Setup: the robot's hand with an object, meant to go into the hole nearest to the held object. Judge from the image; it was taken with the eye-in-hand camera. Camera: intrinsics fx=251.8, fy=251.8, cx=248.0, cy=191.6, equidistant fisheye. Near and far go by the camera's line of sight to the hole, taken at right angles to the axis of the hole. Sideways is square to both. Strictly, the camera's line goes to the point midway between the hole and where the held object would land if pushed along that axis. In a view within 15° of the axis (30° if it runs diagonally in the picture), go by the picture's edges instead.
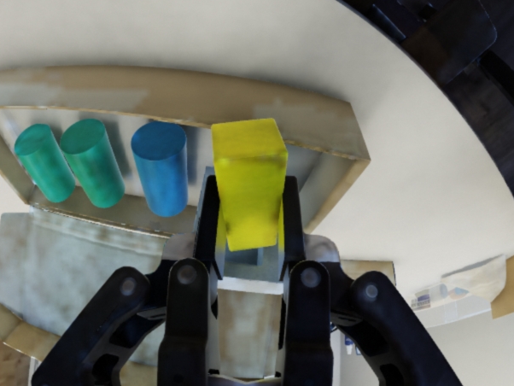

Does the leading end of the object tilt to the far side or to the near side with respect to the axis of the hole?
near side
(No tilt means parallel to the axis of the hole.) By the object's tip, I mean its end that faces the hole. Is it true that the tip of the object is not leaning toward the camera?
No
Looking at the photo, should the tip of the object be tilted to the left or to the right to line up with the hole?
To the left.
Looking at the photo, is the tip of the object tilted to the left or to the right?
To the right.
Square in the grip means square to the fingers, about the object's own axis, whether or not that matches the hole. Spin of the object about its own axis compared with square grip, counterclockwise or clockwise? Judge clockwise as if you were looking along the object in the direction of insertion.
counterclockwise
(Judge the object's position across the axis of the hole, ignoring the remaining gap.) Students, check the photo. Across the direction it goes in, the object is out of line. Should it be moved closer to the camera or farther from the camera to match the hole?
Closer
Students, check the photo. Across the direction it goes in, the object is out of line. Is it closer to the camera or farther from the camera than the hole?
Farther
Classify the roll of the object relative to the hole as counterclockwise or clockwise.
counterclockwise
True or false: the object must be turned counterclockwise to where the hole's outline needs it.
False
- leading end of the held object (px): [249, 231]
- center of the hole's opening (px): [239, 241]
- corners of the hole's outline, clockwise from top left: [217, 218], [264, 225], [262, 266], [211, 259]
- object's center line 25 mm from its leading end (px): [249, 201]
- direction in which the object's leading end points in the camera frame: [0.02, 0.64, 0.76]
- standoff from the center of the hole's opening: 13.9 mm
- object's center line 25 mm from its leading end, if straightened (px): [260, 207]
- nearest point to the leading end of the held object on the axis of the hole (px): [243, 231]
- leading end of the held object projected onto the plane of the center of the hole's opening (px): [245, 241]
